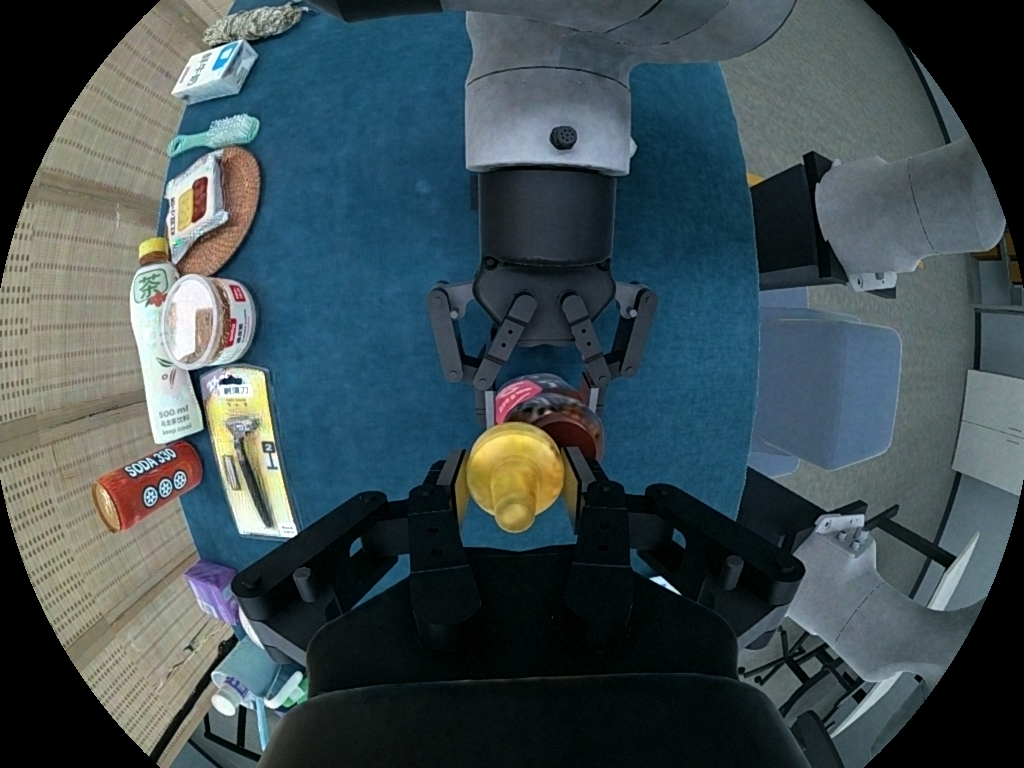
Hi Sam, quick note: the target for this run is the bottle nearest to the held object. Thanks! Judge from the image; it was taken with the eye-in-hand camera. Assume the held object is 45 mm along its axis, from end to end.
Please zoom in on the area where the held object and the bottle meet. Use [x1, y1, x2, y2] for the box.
[350, 300, 640, 590]
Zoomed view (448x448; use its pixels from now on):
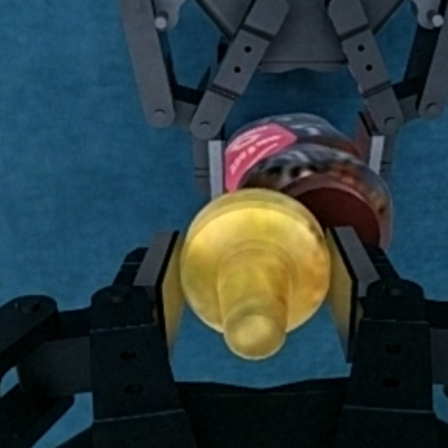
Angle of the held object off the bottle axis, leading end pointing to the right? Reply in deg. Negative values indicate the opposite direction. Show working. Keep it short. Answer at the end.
Leading end at [254, 255]
30 mm back along its center line: [255, 300]
If it were straight, that would be at [262, 300]
The difference has a component of 6.7 px to the left
At about 4.11 px/mm, that's 6.7 / 4.11 = 1.6 mm
Its rear end leans asin(1.6 / 30) = 3° that way, so its leading end points to the right
So: 3
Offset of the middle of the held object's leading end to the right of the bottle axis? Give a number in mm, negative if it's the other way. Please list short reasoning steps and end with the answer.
Leading end at [254, 255], bottle at [325, 242]
Gap along the axis ≈ 12.5 mm
Pushed straight on, it lands at [252, 241]
Its miss has a component of 68.3 px to the left
Scale that way ≈ 3.16 px/mm
Offset = 68.3 / 3.16 = 21.6 mm
So: -21.6
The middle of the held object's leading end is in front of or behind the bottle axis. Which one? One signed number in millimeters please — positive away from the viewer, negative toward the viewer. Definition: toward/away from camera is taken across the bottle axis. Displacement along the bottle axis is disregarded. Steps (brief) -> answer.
Leading end at [254, 255], bottle at [325, 242]
Gap along the axis ≈ 12.5 mm
Pushed straight on, it lands at [252, 241]
Its miss has a component of 26.3 px toward the viewer
Scale that way ≈ 2.92 px/mm
Offset = 26.3 / 2.92 = 9.0 mm
So: -9.0
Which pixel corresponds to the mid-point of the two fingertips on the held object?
[255, 268]
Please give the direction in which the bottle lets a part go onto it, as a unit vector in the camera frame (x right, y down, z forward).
[-0.06, -0.15, 0.99]
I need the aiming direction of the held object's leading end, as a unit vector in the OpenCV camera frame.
[0.00, -0.14, 0.99]
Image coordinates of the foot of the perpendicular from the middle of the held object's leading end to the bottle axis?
[333, 256]
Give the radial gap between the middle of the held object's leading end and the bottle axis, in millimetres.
23.4 mm
